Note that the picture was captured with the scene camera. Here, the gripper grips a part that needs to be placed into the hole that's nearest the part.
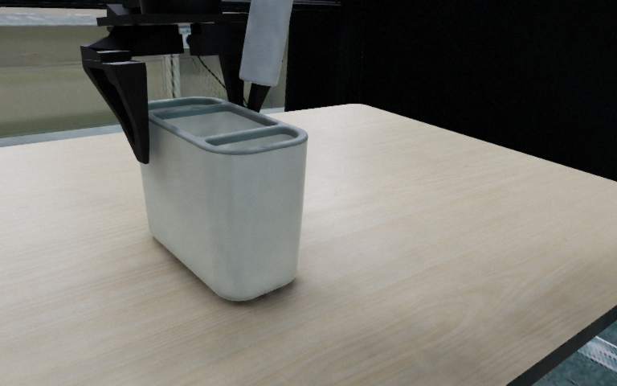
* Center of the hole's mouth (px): (258, 137)
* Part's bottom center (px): (257, 82)
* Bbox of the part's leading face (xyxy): [238, 78, 276, 86]
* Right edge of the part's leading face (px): (276, 86)
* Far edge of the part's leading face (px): (257, 80)
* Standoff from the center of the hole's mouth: 35.6 mm
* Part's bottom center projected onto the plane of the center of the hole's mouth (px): (257, 137)
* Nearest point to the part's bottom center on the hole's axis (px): (258, 82)
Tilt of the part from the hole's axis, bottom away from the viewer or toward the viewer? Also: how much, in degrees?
4° toward
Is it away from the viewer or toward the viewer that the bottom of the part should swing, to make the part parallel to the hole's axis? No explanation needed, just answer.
Away
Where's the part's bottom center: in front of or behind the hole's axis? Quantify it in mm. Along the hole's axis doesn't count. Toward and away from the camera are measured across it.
Unclear from this view: probably between 6.0 mm in front and 4.0 mm behind. I'd look again from closer, or from another side.
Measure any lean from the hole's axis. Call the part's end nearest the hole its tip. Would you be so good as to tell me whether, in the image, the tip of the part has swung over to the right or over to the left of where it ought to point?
It has swung 10° over to the left.
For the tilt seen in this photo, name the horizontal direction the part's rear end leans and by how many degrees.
Right, 10°
